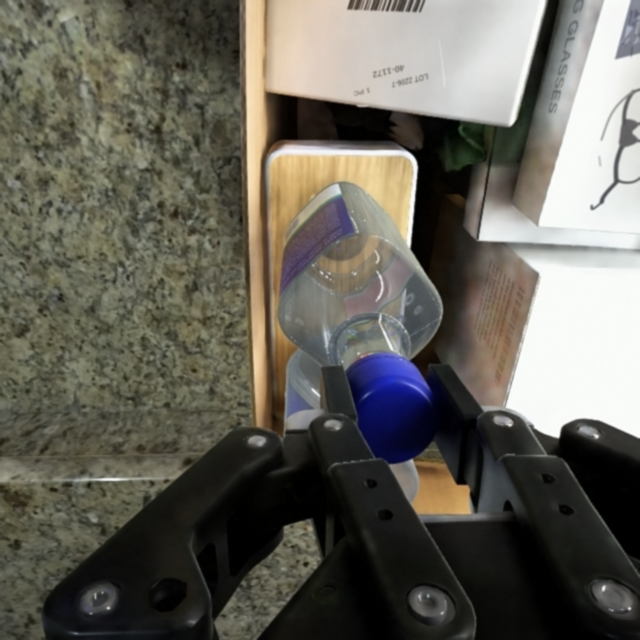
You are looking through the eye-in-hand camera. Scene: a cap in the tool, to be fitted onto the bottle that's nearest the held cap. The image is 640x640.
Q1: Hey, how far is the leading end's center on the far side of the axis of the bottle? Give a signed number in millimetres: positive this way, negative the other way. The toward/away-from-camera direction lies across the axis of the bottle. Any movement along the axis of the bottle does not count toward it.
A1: 1.7
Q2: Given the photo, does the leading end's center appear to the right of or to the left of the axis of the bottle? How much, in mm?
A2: right, 0.2 mm
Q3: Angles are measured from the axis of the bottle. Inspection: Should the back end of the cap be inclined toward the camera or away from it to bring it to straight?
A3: The back end should be inclined 9° away from the camera.
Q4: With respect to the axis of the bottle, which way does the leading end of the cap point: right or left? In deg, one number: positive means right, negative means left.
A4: -4
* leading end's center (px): [380, 394]
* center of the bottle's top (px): [376, 378]
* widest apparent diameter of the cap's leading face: 89 px
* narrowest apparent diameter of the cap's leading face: 80 px
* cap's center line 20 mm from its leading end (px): [391, 422]
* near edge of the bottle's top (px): [368, 348]
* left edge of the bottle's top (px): [341, 386]
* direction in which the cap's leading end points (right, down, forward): [-0.06, -0.29, 0.96]
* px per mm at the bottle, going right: 2.8
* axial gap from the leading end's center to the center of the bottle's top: 7.3 mm
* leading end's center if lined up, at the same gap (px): [378, 390]
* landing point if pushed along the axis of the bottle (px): [377, 382]
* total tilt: 10°
